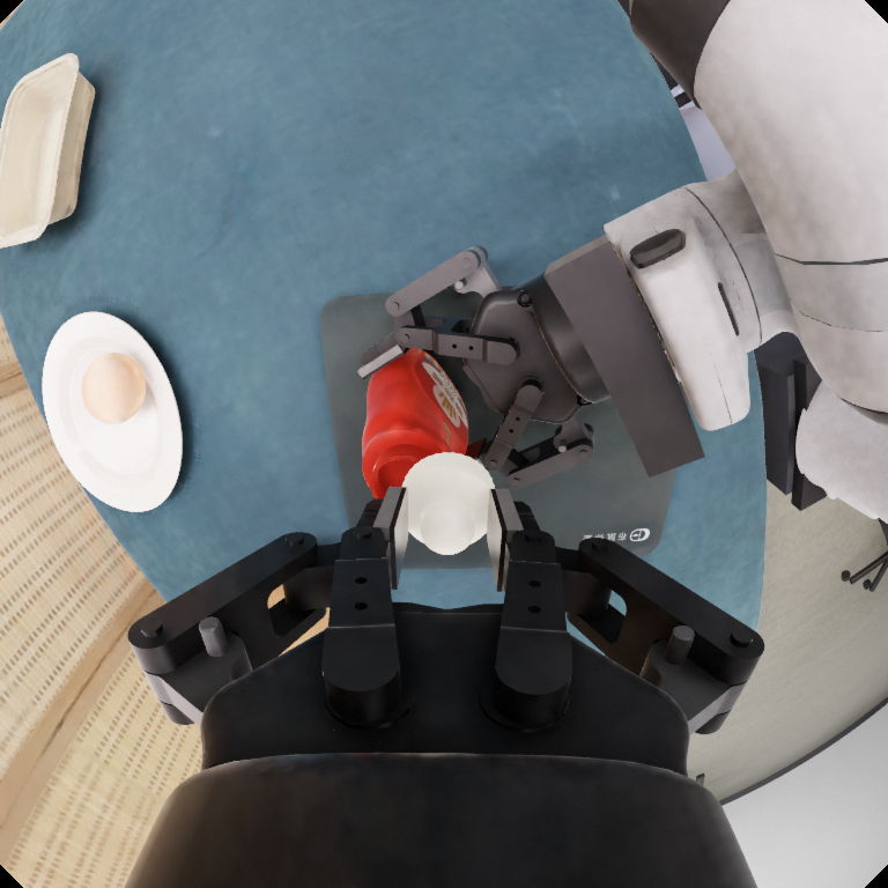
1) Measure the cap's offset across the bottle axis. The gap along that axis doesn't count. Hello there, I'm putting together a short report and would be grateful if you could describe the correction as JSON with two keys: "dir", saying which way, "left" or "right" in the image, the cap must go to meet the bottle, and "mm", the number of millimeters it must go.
{"dir": "left", "mm": 19.1}
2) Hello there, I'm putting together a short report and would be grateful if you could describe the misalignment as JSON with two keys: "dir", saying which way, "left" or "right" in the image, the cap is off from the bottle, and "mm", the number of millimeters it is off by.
{"dir": "right", "mm": 19.1}
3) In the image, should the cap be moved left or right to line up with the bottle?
Left
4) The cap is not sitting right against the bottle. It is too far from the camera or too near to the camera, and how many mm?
Too near to the camera, by 3.7 mm.
